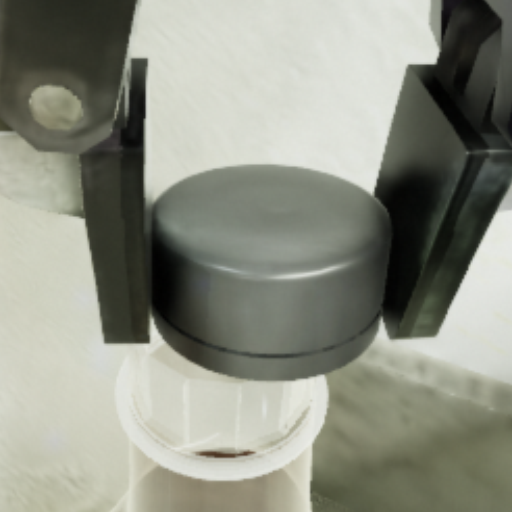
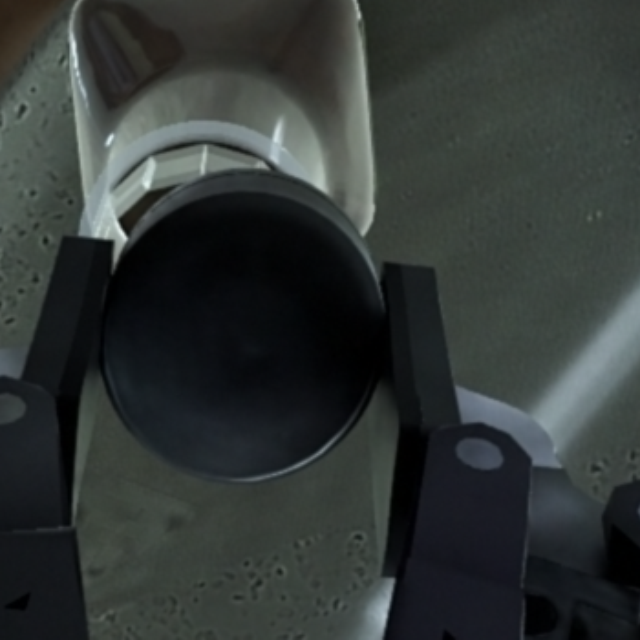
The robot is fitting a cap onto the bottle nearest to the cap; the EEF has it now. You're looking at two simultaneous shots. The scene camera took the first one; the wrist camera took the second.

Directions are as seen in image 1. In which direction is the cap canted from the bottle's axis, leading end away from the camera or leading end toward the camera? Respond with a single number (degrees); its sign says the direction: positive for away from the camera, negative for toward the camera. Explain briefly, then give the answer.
If it were straight, the cap would be seen about 51° from end-on
It's seen about 56° from end-on
Its back end leans 56 - 51 = 5° away from the camera, so its leading end points toward the camera
=> -5
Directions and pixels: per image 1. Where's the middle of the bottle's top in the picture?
(224, 315)
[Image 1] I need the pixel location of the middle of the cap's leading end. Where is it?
(265, 303)
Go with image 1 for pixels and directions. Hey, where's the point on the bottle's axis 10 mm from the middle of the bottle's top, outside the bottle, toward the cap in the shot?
(225, 268)
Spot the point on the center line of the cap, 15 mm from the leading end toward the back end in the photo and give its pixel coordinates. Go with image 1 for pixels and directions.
(270, 224)
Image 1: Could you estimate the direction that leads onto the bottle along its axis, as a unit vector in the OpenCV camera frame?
[-0.03, 0.85, 0.52]
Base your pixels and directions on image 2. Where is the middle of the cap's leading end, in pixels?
(244, 303)
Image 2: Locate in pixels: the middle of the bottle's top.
(199, 282)
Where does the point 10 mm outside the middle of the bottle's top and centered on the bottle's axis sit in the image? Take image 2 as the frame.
(195, 309)
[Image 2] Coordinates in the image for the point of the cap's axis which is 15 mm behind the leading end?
(243, 335)
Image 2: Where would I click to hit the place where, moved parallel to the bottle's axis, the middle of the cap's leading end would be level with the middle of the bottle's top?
(244, 294)
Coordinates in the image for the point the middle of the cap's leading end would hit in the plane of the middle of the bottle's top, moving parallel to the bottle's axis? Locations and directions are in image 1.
(263, 318)
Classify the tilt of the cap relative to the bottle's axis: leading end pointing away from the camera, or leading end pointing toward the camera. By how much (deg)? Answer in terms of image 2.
Away, 5°
